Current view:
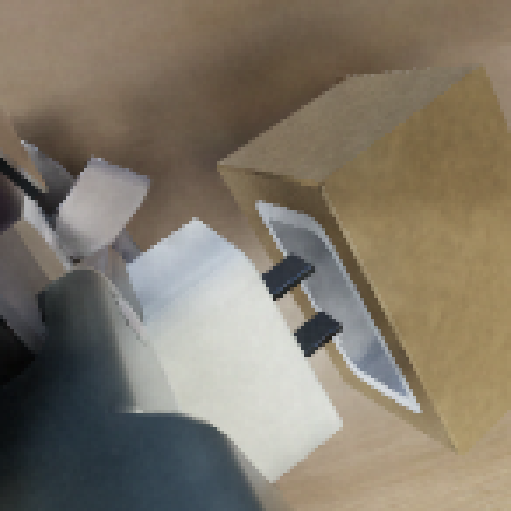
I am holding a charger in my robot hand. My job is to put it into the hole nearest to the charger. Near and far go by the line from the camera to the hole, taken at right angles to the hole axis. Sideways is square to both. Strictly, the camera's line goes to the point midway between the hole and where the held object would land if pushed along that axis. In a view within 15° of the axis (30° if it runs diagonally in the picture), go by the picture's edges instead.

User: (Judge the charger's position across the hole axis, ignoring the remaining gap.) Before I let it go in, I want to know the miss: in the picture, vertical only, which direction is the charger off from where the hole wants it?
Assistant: Up
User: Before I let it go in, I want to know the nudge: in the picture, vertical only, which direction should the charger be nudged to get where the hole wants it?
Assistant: Down
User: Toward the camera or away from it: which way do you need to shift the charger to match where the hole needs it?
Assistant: Away
